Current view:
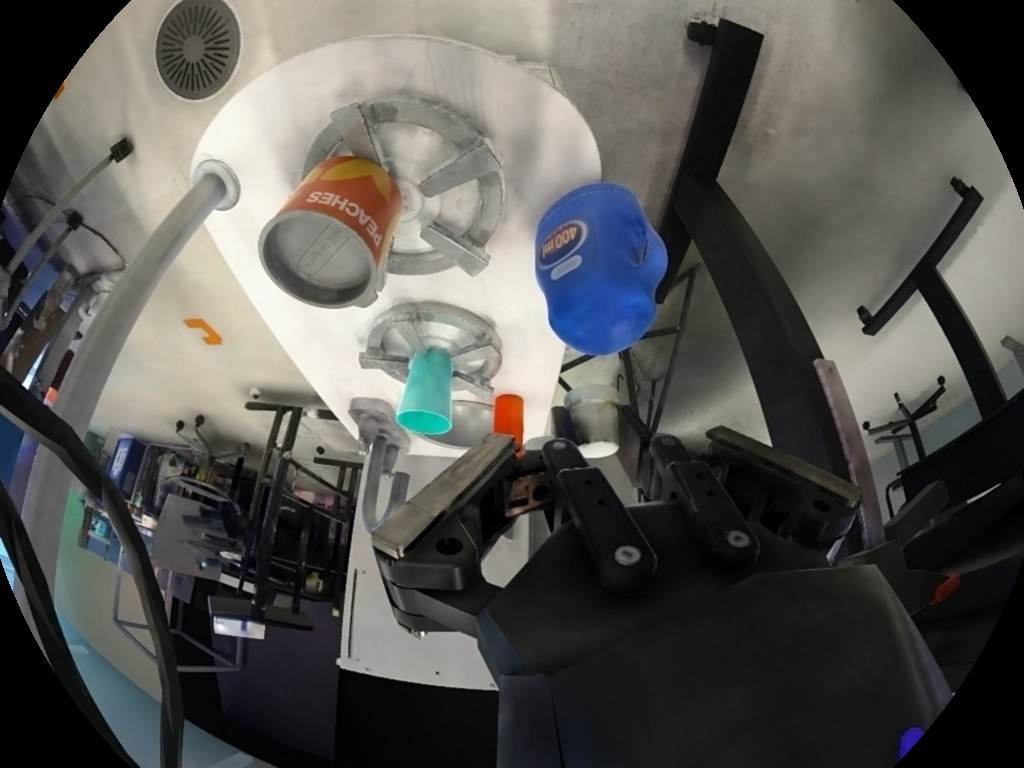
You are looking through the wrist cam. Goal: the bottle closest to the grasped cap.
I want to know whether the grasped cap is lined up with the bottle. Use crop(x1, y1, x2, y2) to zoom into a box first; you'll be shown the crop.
crop(530, 300, 710, 480)
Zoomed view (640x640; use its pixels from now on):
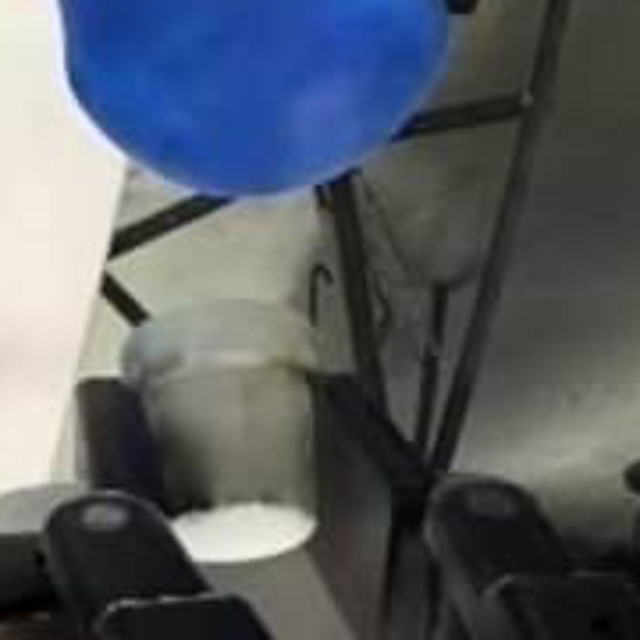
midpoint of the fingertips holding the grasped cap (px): (213, 448)
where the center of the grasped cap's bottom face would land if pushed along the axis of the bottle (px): (204, 197)
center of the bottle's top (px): (289, 161)
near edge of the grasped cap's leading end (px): (209, 299)
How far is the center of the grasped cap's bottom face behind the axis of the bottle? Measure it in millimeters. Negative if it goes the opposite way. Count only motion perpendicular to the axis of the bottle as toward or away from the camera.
+5.7
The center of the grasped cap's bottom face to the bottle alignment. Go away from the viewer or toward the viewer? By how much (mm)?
5.7 mm toward
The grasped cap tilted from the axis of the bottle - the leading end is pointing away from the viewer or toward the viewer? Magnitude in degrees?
1 degree toward
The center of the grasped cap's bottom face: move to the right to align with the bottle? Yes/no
yes
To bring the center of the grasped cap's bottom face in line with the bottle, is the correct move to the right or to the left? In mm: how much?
11.9 mm right
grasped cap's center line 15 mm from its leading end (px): (229, 459)
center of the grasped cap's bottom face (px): (218, 349)
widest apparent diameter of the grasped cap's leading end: 201 px
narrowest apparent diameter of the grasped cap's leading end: 95 px
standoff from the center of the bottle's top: 23.2 mm
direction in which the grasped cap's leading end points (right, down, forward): [0.01, -0.86, 0.51]
